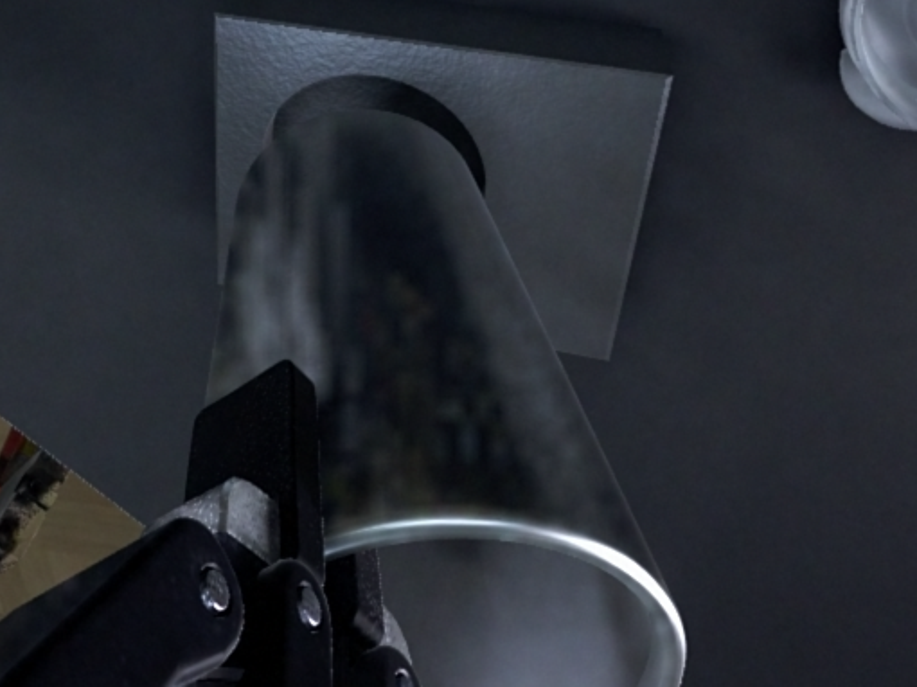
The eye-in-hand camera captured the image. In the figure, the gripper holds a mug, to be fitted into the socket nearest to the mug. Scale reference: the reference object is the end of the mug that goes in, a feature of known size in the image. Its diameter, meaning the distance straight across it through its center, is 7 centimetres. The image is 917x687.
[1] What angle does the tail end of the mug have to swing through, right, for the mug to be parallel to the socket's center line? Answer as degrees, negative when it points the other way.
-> -16
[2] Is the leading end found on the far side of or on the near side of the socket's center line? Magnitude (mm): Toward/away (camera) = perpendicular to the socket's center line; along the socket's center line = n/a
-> 5 mm to the near side
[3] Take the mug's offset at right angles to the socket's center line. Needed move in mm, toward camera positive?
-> -5 mm
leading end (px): [355, 208]
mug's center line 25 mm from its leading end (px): [364, 268]
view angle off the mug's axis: 38°
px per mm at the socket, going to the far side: 2.6
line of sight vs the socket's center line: 36°
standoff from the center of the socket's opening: 24 mm
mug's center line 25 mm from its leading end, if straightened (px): [336, 266]
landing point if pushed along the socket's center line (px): [370, 161]
